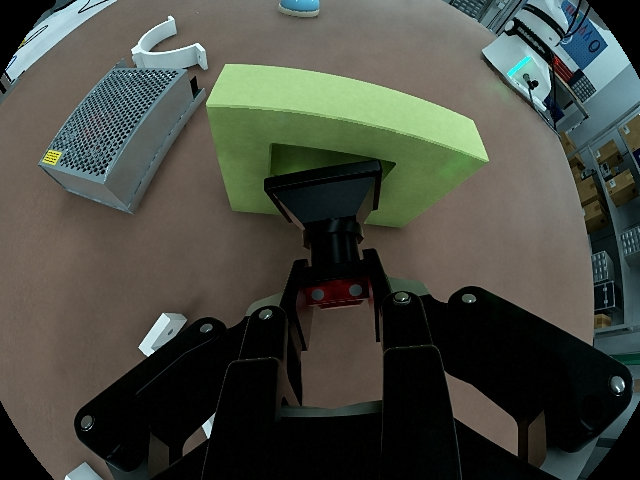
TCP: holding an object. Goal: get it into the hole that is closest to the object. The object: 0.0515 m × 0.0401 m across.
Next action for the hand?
Tilt the object's tail end 7° left, pivoting on its leading end. Roll it 21° clockwise, as seen from its tail end. Shift the object 2.9 mm toward the camera. Then push it straight in.
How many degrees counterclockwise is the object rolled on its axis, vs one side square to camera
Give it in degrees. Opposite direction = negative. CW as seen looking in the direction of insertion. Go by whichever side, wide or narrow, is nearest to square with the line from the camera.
4
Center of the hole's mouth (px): (325, 178)
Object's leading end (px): (326, 188)
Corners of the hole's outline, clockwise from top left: (269, 142), (397, 162), (362, 204), (267, 194)
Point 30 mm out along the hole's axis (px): (324, 236)
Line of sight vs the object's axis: 60°
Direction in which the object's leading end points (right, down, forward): [-0.10, -0.94, 0.32]
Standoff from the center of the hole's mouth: 4.1 mm
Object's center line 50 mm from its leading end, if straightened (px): (325, 291)
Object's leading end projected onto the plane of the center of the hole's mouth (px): (326, 181)
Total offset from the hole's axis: 3.0 mm
